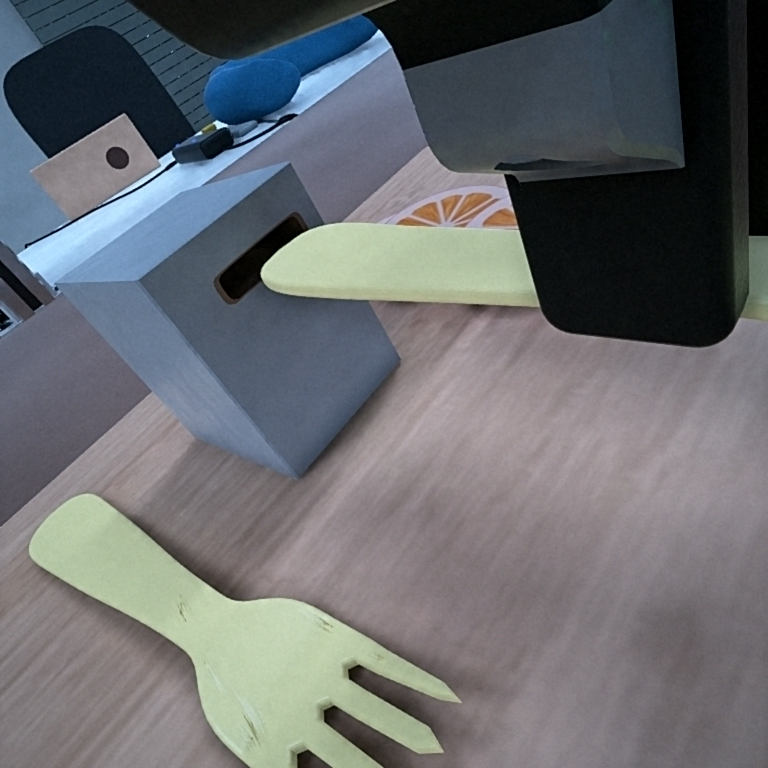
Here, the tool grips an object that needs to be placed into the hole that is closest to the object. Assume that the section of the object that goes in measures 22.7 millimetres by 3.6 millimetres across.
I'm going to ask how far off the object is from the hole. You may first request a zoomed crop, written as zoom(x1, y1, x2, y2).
zoom(200, 0, 630, 430)
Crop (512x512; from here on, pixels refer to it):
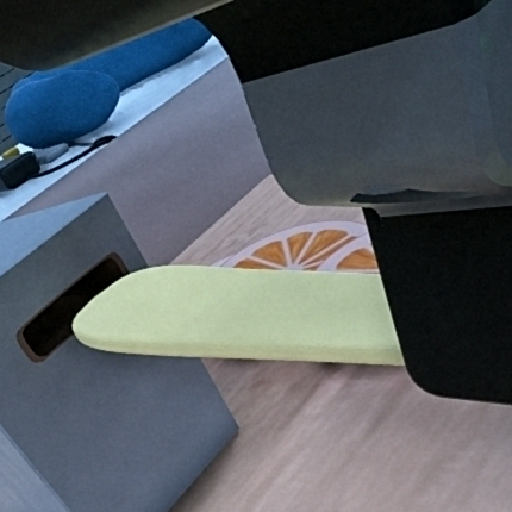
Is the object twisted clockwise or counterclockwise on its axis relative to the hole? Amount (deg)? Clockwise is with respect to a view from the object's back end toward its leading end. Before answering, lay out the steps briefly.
Across its leading end, its midline runs from (91, 297) to (99, 311)
Matched to the hole, that would run from (91, 297) to (100, 311)
So it's rolled about 1° clockwise
Final answer: clockwise, 1°
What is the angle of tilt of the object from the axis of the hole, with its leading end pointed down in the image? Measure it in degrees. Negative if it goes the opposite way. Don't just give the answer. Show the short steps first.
Leading end at (95, 304)
50 mm back along its center line: (314, 308)
If it were straight, that would be at (303, 288)
The difference has a component of 21.3 px down in the image
At about 7.57 px/mm, that's 21.3 / 7.57 = 2.8 mm
Its back end leans asin(2.8 / 50) = 3° that way, so its leading end points up in the image
Final answer: -3
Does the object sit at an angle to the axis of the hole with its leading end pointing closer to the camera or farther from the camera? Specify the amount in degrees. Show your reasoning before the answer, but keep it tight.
If it were straight, the object would be seen about 33° from end-on
It's seen about 36° from end-on
Its back end leans 36 - 33 = 3° farther from the camera, so its leading end points closer to the camera
Final answer: closer, 3°
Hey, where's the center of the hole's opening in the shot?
(76, 305)
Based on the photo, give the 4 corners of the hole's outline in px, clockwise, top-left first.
(18, 331), (111, 253), (128, 283), (40, 361)
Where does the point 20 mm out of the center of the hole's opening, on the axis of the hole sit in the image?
(138, 300)
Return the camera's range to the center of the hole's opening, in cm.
13.8 cm
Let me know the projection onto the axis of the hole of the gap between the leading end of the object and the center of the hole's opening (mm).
6.9 mm
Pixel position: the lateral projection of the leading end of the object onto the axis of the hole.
(96, 304)
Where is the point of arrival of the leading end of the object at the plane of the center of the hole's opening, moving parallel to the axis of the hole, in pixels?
(76, 305)
